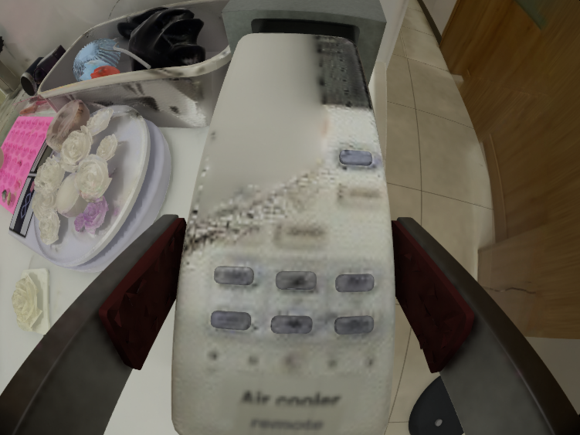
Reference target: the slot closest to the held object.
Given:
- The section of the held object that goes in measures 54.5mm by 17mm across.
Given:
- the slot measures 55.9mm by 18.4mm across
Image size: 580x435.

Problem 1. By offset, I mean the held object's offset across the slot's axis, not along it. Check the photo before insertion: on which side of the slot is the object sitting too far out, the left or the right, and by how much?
The left, 2.2 mm

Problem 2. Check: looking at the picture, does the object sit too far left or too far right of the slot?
Too far left

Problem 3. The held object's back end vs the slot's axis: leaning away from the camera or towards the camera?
Towards

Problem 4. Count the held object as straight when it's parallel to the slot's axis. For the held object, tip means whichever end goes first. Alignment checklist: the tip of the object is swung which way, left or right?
left

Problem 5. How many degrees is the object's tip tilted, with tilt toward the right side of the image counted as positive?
-5°

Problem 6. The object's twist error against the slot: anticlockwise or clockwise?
The twist error is clockwise.
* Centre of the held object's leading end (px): (297, 45)
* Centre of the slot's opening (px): (304, 34)
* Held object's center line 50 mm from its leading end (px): (295, 118)
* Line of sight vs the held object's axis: 31°
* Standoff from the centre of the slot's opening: 15.3 mm
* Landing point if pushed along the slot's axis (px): (300, 31)
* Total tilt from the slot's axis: 5°
